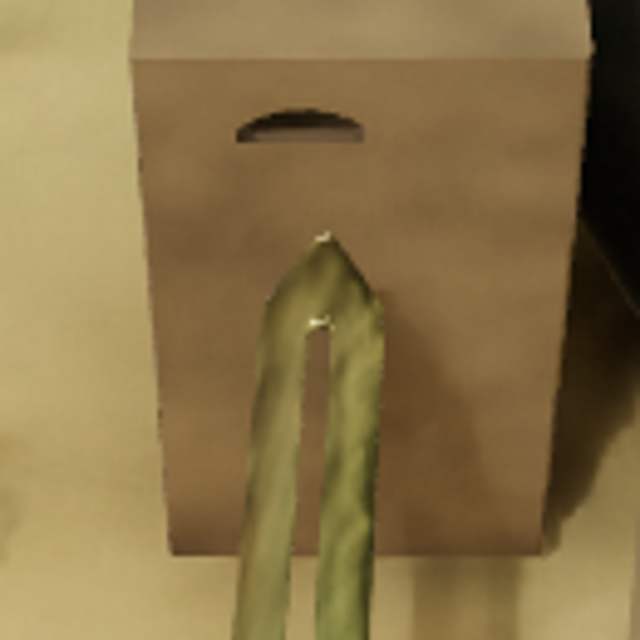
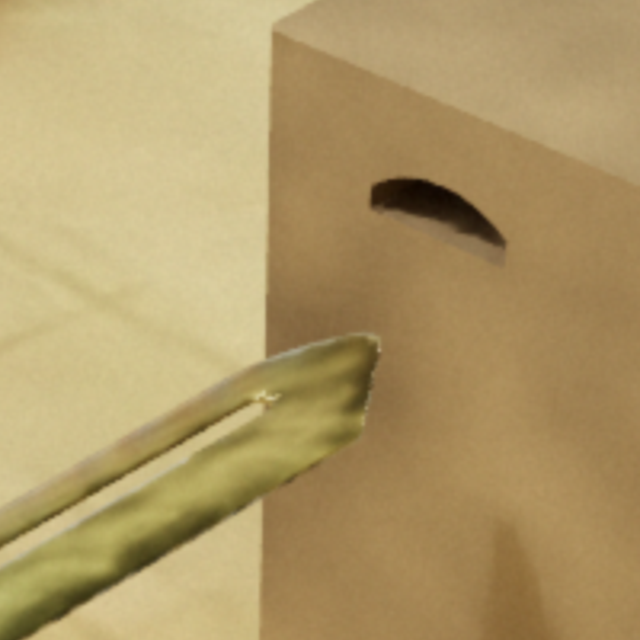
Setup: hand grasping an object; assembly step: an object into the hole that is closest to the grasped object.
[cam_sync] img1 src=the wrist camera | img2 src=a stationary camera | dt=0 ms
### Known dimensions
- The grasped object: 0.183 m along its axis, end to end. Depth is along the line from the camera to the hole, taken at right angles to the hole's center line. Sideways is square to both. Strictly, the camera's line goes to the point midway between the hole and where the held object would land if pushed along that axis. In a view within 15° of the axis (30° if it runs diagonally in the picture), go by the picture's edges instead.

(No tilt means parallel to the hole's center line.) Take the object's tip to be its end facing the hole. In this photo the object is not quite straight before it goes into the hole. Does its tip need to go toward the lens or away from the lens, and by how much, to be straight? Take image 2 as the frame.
Away from the lens, 5°
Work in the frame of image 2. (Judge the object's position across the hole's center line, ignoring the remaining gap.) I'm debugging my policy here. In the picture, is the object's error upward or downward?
Downward
